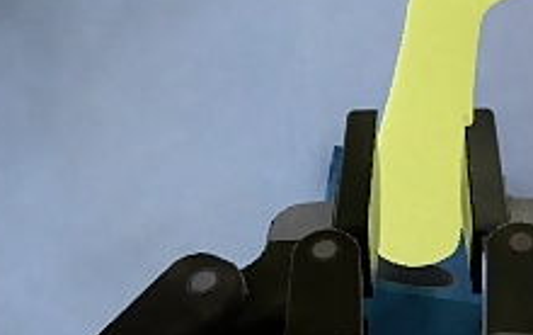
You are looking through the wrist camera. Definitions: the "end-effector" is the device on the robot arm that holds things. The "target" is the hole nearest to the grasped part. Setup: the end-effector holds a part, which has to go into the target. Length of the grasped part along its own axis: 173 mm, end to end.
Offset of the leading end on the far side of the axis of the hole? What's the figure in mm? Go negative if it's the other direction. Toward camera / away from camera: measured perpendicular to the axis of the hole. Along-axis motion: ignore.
+2

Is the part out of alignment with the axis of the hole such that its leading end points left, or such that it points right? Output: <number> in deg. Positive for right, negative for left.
+2.4

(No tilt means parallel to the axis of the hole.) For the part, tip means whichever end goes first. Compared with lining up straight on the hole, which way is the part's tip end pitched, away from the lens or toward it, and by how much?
Away from the lens, 28.1°

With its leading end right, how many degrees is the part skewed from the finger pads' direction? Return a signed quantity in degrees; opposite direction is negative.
-6.1
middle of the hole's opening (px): (402, 270)
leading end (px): (411, 262)
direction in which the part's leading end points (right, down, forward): [-0.11, 0.67, 0.74]
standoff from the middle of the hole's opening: 2 mm
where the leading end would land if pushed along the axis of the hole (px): (409, 269)
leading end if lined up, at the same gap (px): (403, 263)
